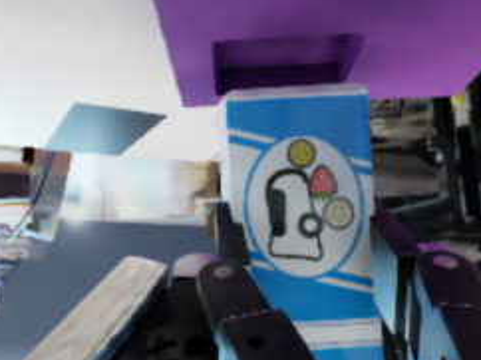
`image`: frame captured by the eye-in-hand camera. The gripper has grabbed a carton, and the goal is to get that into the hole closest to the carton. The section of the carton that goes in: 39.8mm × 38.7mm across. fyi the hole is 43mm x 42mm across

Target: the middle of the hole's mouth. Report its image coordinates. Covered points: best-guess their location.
(282, 68)

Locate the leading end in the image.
(283, 93)

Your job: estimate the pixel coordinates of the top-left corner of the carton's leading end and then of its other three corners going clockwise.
(226, 90), (368, 81), (329, 96), (216, 103)

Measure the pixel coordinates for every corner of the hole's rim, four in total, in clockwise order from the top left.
(209, 40), (369, 32), (341, 91), (216, 97)

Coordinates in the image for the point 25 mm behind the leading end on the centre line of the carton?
(288, 176)

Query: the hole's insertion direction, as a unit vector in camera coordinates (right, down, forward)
[-0.01, -0.97, 0.25]

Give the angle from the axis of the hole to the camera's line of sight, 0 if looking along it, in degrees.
67

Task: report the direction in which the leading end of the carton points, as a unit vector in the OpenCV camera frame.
[-0.06, -1.00, -0.01]

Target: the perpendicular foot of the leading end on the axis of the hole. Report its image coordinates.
(284, 93)

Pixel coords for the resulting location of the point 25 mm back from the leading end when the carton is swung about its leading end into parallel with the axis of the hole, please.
(288, 174)

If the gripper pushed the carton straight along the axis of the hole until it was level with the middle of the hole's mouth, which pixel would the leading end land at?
(282, 69)

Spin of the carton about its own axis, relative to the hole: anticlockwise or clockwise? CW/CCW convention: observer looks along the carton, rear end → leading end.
clockwise

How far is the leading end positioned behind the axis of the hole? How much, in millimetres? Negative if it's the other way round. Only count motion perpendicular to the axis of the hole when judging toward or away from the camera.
0.3

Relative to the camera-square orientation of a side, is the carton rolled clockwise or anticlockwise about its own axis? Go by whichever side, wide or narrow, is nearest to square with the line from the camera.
clockwise

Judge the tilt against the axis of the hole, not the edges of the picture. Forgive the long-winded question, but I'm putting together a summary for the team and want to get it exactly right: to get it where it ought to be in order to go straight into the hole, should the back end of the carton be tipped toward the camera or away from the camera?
Toward

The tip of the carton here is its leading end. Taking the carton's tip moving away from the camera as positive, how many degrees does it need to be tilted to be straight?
15°

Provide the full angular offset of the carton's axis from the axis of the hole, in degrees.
15
